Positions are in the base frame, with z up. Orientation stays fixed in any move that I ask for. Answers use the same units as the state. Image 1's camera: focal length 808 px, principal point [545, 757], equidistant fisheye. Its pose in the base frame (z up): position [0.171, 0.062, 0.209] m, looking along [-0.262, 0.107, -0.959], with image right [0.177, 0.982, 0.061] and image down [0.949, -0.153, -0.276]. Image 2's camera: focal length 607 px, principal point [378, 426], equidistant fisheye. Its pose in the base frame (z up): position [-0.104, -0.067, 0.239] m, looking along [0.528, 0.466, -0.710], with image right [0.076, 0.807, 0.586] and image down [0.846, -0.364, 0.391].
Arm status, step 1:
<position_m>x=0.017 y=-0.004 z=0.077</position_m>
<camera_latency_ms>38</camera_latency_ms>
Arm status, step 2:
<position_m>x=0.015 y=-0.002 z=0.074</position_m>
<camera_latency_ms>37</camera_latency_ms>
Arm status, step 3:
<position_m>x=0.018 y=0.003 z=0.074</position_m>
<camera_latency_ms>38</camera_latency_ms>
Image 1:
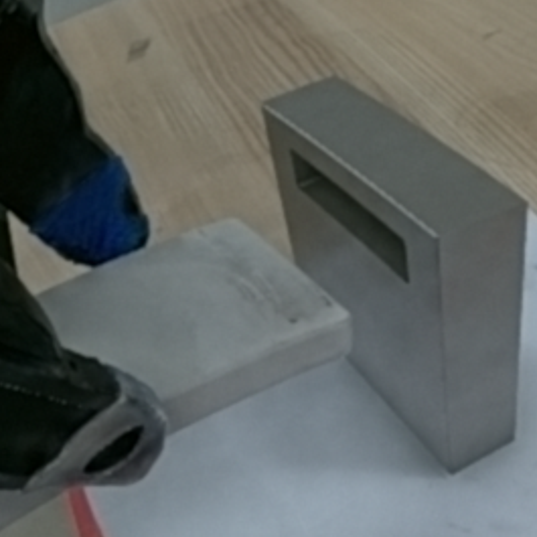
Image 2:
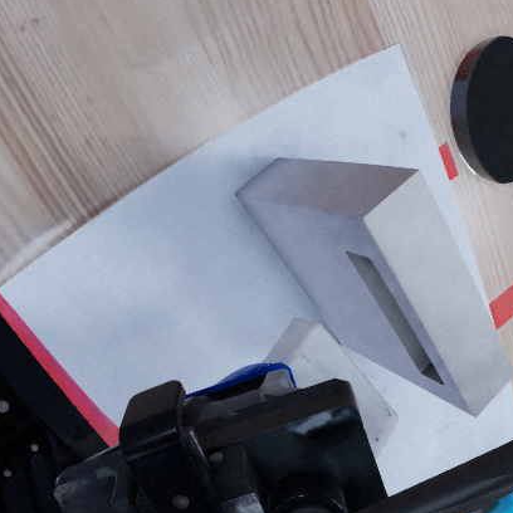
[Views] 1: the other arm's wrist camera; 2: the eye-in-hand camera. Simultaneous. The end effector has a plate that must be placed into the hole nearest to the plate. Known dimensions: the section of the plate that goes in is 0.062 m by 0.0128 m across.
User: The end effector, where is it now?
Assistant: x=0.018 y=0.003 z=0.074
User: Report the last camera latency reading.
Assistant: 38 ms
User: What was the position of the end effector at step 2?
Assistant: x=0.015 y=-0.002 z=0.074
